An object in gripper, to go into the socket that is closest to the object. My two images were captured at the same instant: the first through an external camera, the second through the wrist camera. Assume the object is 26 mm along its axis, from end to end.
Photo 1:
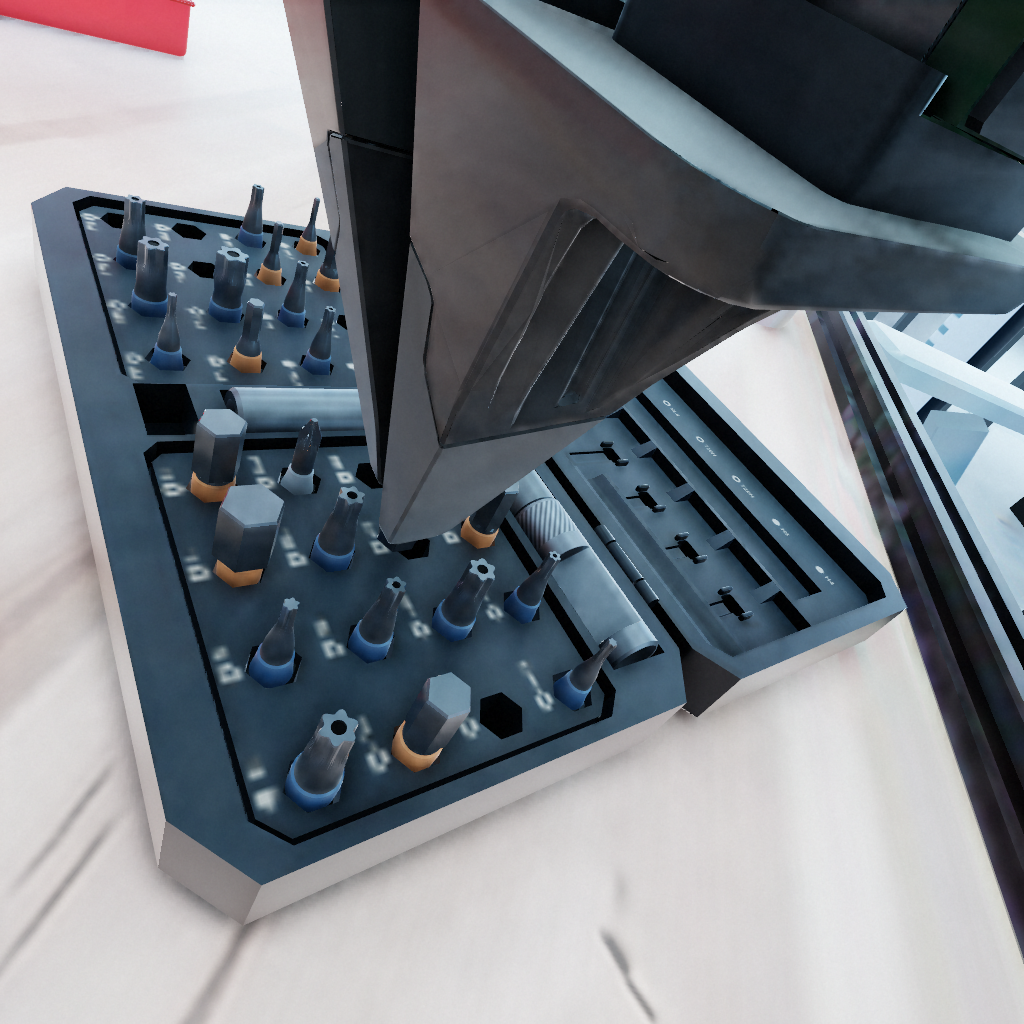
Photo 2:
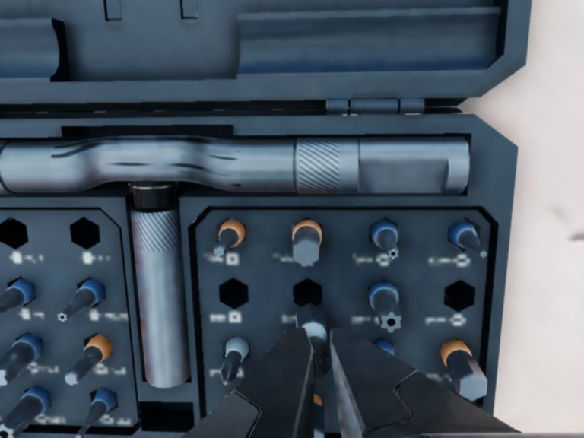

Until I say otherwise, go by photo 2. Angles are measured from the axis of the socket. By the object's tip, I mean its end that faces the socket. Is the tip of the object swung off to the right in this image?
No.
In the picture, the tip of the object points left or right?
left
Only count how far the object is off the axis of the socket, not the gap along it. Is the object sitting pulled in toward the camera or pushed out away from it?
Pushed out away from the camera, 4.3 mm.
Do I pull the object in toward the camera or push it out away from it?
Pull it in toward the camera, 4.3 mm.
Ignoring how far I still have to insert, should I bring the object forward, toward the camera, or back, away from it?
I should bring it forward.
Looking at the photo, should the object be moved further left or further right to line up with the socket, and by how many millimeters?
Further left, 0.7 mm
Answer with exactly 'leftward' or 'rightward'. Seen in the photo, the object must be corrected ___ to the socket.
leftward
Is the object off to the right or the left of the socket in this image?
The right
